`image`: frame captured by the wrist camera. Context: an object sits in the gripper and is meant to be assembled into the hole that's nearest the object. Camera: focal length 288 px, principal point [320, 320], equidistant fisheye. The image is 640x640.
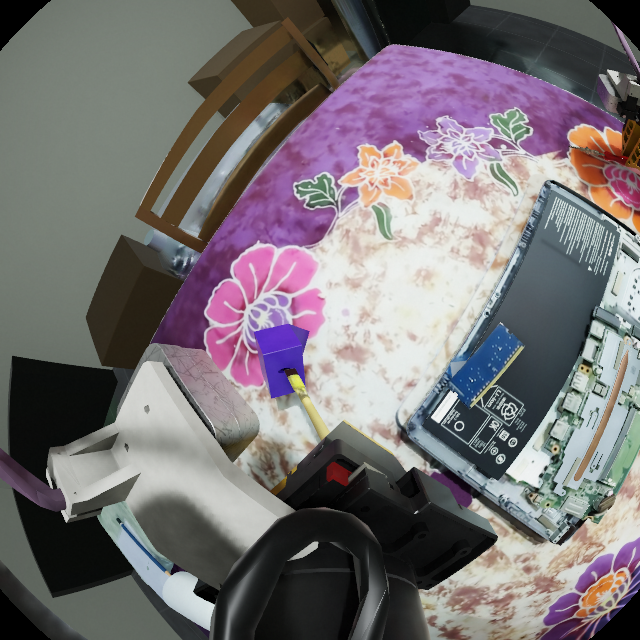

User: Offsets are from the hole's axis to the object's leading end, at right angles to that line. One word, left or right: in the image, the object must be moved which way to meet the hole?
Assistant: left
